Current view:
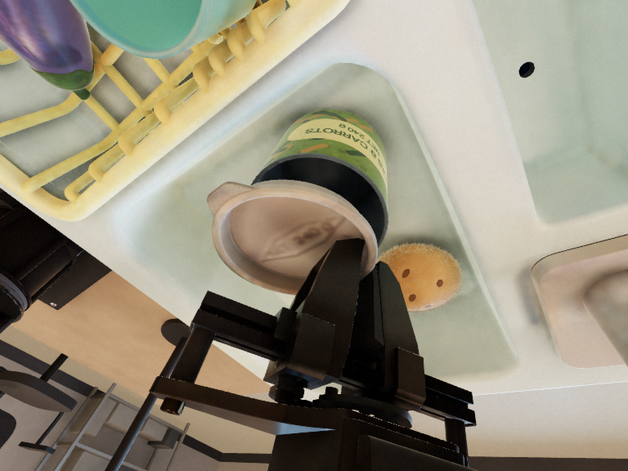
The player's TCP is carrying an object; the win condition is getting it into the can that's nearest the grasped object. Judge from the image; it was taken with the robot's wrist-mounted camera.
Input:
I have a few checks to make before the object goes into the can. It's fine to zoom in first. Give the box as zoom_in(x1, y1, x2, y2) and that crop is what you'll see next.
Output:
zoom_in(210, 60, 510, 360)
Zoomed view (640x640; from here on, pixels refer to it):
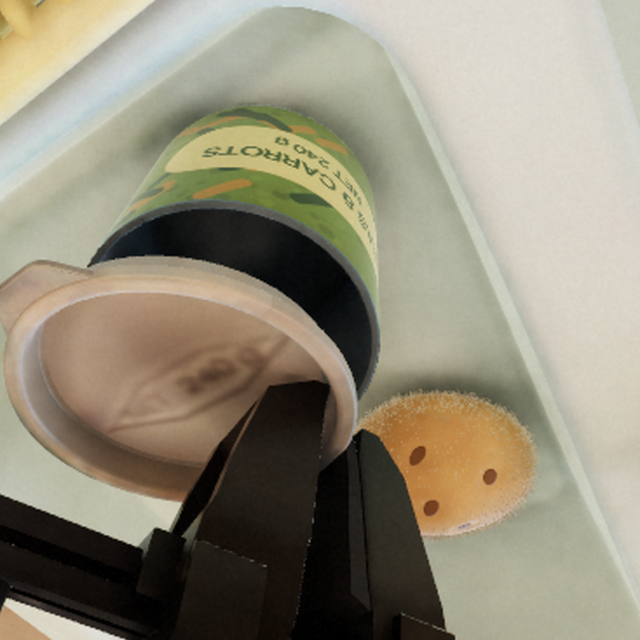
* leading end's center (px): (185, 376)
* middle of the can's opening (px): (223, 344)
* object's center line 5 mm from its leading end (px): (181, 396)
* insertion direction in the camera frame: [0.17, -0.63, 0.76]
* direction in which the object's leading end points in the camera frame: [0.10, -0.75, 0.66]
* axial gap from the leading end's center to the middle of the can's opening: 12.4 mm
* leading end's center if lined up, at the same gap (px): (212, 382)
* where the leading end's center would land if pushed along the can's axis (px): (197, 338)

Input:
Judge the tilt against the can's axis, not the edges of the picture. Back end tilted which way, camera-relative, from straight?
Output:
Away from the camera.

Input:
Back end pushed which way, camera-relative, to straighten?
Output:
Toward the camera.
